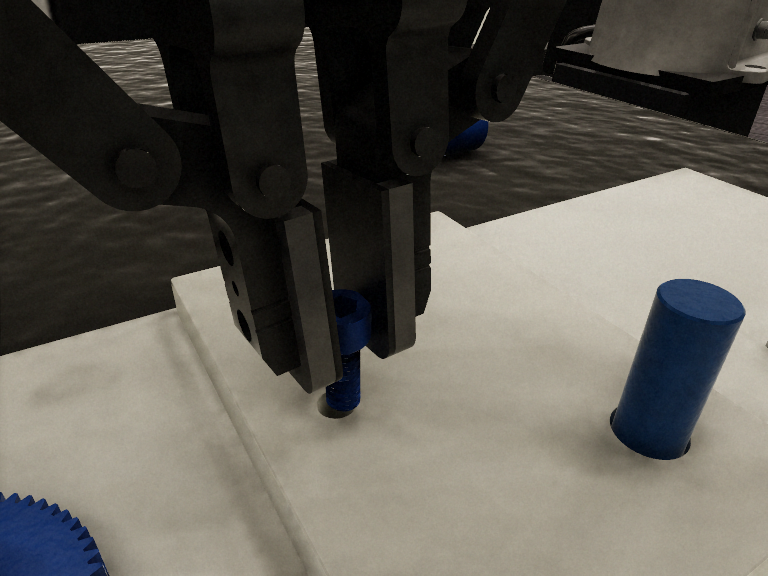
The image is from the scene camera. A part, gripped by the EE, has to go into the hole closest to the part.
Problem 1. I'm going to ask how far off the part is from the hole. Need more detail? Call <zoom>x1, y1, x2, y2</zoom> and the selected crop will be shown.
<zoom>260, 270, 470, 480</zoom>
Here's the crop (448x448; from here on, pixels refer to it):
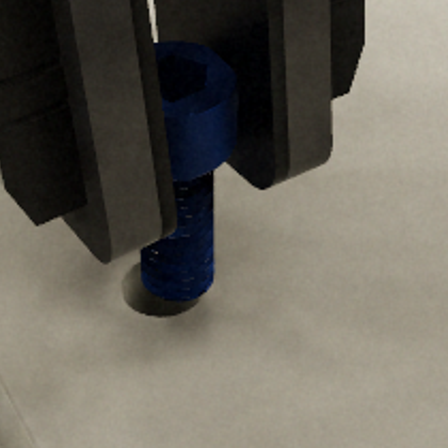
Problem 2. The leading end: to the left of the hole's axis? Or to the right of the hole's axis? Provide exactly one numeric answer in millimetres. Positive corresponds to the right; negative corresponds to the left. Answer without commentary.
+2
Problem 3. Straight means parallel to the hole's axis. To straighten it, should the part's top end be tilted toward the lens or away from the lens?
Away from the lens, 2 degrees.
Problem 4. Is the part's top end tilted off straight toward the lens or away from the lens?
Toward the lens, 2 degrees.
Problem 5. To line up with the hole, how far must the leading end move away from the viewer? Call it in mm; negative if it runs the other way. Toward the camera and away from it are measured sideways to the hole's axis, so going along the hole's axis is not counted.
+3
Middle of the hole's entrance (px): (163, 284)
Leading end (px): (177, 276)
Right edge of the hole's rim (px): (204, 282)
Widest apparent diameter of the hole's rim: 82 px
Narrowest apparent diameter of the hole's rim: 58 px
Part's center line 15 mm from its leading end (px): (175, 169)
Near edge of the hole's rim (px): (163, 314)
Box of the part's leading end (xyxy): [141, 250, 214, 304]
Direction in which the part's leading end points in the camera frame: [-0.02, 0.82, 0.57]
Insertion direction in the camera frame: [-0.02, 0.84, 0.54]
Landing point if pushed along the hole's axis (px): (178, 305)
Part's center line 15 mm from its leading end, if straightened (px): (174, 166)
